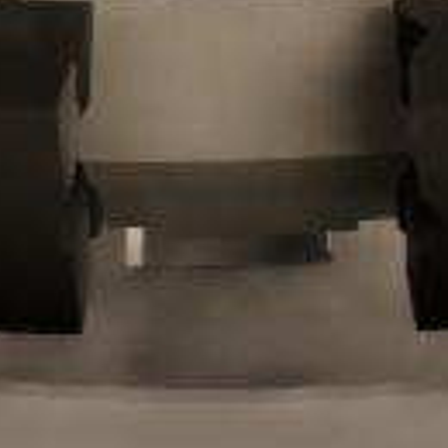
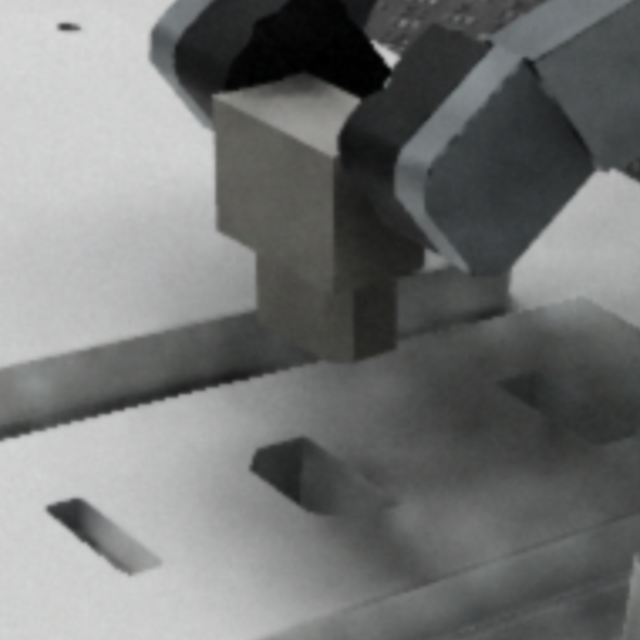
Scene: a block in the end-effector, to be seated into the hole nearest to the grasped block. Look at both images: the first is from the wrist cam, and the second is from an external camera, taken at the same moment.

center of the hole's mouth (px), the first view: (227, 216)
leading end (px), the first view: (251, 190)
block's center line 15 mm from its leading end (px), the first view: (247, 129)
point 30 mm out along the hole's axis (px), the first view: (200, 133)
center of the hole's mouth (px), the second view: (316, 479)
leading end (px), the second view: (321, 331)
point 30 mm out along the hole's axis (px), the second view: (335, 235)
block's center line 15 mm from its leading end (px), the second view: (319, 207)
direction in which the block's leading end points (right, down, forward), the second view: [-0.09, 0.87, 0.49]
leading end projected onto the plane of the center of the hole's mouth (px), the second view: (311, 465)
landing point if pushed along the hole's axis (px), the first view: (261, 229)

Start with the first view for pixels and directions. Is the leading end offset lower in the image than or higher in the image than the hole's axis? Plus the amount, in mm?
1.4 mm lower

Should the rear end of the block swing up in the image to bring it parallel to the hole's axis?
no

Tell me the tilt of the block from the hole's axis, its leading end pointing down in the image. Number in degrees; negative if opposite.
+4

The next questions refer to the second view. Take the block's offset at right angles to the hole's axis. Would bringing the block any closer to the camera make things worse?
No
